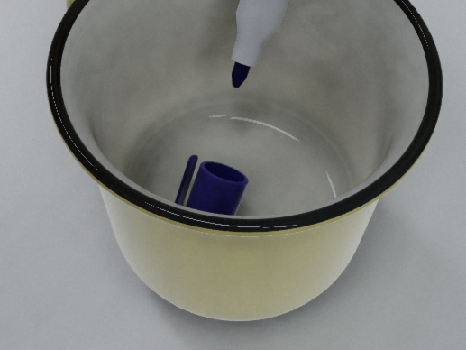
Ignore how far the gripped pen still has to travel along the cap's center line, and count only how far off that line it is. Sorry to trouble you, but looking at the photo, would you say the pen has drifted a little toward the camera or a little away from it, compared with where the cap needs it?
toward
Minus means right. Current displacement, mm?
5.6 mm
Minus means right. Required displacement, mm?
-5.6 mm
